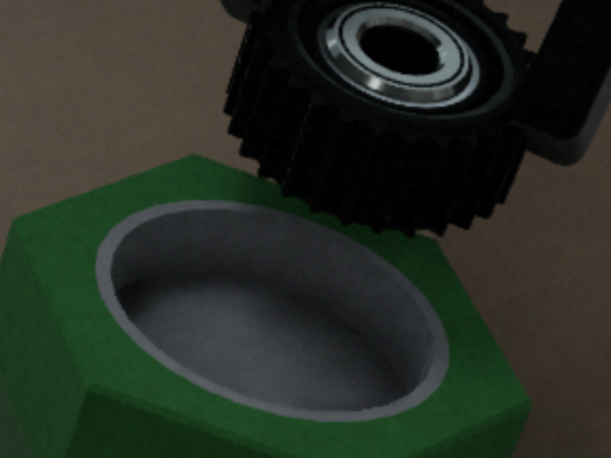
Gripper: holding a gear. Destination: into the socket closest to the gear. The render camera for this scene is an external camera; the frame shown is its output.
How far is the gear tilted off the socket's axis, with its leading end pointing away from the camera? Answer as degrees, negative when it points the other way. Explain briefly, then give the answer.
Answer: If it were straight, the gear would be seen about 61° from end-on
It's seen about 54° from end-on
Its back end leans 61 - 54 = 7° toward the camera, so its leading end points away from the camera
So: 7
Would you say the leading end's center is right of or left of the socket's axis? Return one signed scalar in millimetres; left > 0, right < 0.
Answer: -3.2
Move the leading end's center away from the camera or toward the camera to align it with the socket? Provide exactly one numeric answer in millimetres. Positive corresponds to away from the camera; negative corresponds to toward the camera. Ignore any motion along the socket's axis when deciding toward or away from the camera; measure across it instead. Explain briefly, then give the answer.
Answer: Leading end at [366, 144], socket at [273, 306]
Gap along the axis ≈ 9.7 mm
Pushed straight in, it lands at [337, 228]
Its miss has a component of 95.6 px away from the camera
Scale that way ≈ 5.5 px/mm
Offset = 95.6 / 5.5 = 17.4 mm
So: -17.4
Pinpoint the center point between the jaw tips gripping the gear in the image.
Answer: [391, 73]
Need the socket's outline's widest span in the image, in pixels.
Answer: 336
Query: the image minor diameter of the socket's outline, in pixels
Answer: 178
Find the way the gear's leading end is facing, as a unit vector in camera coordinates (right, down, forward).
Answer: [-0.24, 0.76, 0.60]
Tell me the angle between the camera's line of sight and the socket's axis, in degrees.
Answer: 58
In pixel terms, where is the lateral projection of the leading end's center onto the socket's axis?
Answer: [303, 221]
